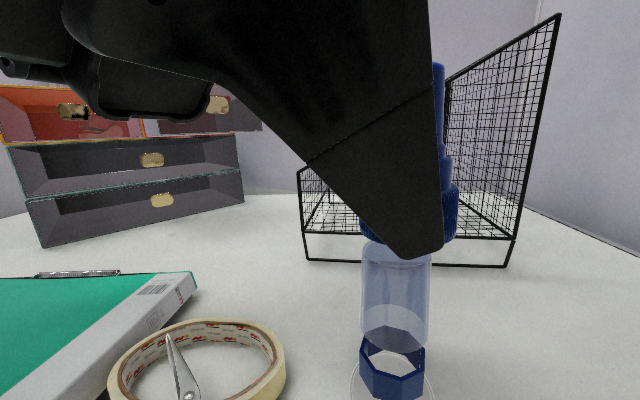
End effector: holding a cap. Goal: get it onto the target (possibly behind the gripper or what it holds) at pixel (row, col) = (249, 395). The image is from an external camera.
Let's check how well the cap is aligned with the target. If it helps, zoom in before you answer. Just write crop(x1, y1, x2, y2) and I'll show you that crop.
crop(330, 140, 490, 300)
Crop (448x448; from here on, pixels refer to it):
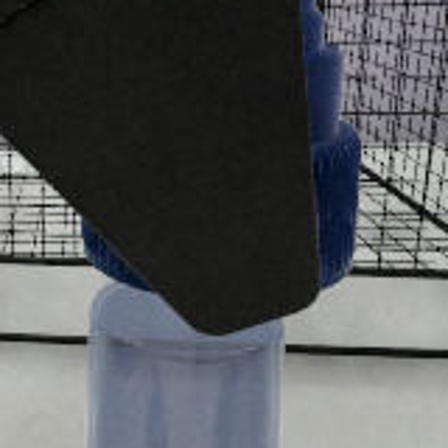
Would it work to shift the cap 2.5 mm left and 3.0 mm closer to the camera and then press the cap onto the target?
Yes. It's already straight, so go ahead.
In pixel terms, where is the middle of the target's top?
x=184, y=305
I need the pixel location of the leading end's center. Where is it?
x=210, y=248
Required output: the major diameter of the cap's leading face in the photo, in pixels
269
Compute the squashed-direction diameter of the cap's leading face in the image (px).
96
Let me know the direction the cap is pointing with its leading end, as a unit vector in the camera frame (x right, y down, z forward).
[0.07, 0.96, 0.26]
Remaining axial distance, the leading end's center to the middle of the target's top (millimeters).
5.8 mm
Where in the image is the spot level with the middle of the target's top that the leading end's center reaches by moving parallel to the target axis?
x=207, y=296
